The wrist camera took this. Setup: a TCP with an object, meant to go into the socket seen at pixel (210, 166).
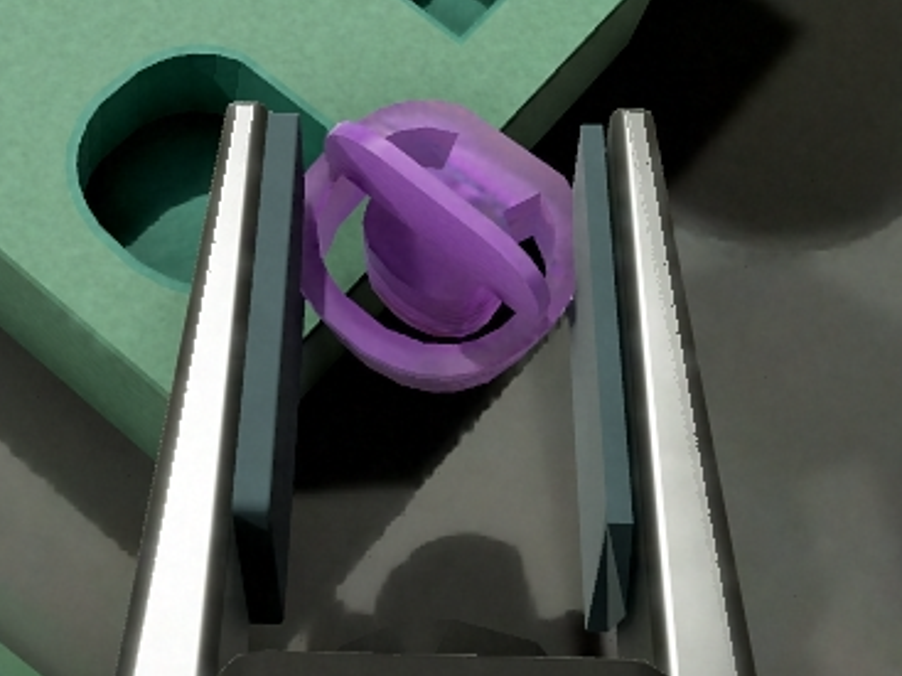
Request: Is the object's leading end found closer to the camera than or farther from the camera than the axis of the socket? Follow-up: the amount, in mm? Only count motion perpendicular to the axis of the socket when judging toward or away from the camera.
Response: closer, 12.5 mm
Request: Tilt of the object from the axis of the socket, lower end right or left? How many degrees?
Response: right, 8°
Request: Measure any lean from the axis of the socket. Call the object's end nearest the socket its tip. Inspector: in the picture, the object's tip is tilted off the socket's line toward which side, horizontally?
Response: Right
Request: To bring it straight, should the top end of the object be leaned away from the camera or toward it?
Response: Lean it 6 degrees away from the camera.
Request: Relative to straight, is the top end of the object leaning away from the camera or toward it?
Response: It leans 6 degrees toward the camera.
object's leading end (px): (434, 274)
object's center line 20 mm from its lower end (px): (437, 199)
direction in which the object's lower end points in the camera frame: [0.02, 0.40, 0.92]
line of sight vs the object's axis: 21°
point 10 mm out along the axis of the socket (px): (215, 123)
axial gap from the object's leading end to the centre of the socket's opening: 11.8 mm
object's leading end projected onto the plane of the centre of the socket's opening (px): (417, 317)
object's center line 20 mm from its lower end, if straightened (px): (470, 187)
